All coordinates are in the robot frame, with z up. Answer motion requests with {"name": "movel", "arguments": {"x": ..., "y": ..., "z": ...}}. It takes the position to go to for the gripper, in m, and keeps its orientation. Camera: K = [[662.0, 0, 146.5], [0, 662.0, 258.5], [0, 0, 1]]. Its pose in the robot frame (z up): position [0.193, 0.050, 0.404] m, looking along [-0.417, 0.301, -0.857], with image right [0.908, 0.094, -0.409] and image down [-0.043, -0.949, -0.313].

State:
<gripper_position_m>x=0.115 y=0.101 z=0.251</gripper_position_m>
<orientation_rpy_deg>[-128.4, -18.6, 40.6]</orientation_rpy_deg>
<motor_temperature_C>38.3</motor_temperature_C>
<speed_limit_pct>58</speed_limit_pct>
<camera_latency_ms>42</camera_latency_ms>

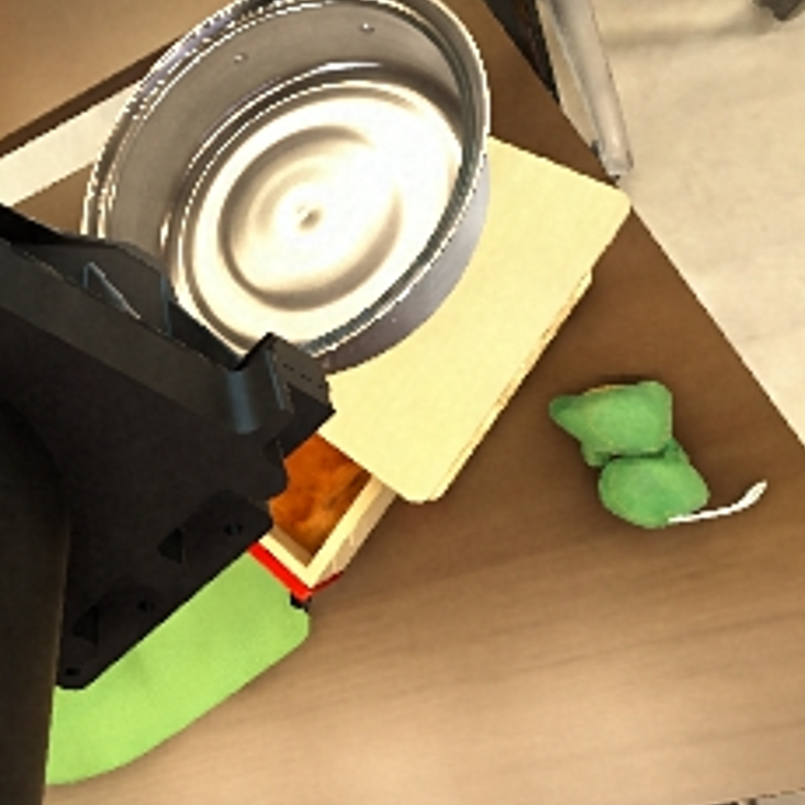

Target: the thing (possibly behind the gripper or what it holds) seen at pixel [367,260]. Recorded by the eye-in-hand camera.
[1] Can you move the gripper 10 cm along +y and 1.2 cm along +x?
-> {"name": "movel", "arguments": {"x": 0.127, "y": 0.201, "z": 0.251}}
